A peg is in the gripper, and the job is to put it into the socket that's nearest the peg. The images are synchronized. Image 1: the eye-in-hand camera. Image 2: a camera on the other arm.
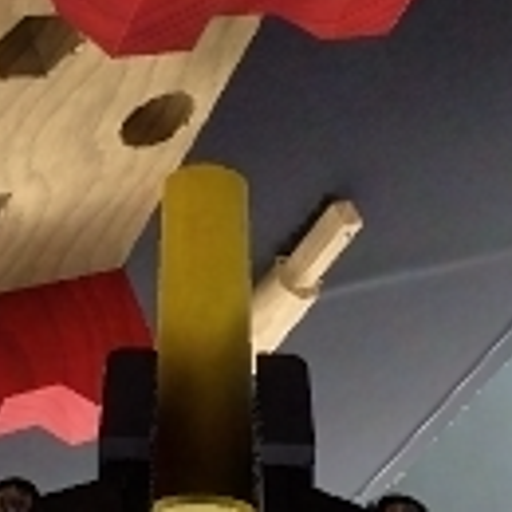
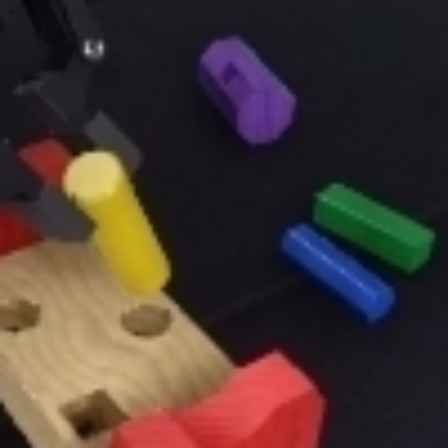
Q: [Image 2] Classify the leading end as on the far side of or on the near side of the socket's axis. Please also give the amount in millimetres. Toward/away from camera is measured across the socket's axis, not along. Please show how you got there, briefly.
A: Image 2: leading end at (145, 274), socket at (146, 320)
Image 1: leading end at (205, 181), socket at (158, 120)
Let g be the gap along the axis, d the offset away from image 2's camera, and s the offset to the right in image 2
s ≈ -0.1 mm
In image 2 it looks 14.1 mm out along the axis: 0.73 g + 0.68 d = 14.1
In image 1 it looks 13.6 mm out along the axis: 0.87 g - 0.19 d + 0.45 s = 13.6
Solving: g = 16.4 mm, d = 3.2 mm
Answer: Far side, 3.2 mm
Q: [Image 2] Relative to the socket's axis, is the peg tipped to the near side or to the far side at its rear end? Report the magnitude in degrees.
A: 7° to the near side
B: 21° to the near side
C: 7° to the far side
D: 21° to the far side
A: B
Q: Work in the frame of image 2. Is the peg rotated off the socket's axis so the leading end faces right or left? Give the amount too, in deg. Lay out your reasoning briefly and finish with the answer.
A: Leading end at (145, 274)
50 mm back along its center line: (96, 183)
If it were straight, that would be at (142, 130)
The difference has a component of 46.6 px left
At about 3.8 px/mm, that's 46.6 / 3.8 = 12.3 mm
Its rear end leans asin(12.3 / 50) = 14° that way, so its leading end points right
Answer: Right, 14°
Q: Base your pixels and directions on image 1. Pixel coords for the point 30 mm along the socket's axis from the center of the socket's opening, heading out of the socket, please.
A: (225, 257)
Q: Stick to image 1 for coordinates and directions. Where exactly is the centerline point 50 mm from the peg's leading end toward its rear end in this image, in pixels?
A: (203, 488)
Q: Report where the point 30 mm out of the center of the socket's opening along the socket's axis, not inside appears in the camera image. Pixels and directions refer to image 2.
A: (145, 245)
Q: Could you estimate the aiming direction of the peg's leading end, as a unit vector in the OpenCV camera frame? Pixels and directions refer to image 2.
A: [0.22, 0.34, 0.91]
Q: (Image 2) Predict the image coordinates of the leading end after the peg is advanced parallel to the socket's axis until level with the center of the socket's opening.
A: (146, 313)
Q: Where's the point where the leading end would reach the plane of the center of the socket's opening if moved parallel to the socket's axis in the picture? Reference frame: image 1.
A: (170, 110)
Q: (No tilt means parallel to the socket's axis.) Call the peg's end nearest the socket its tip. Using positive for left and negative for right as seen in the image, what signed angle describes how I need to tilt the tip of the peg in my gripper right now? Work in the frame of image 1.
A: 24°
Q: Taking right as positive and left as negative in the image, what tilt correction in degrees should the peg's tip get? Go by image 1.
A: -24°
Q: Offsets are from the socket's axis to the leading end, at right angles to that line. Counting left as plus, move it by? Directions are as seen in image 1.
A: 2.8 mm
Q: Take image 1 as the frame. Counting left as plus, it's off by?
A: -2.8 mm
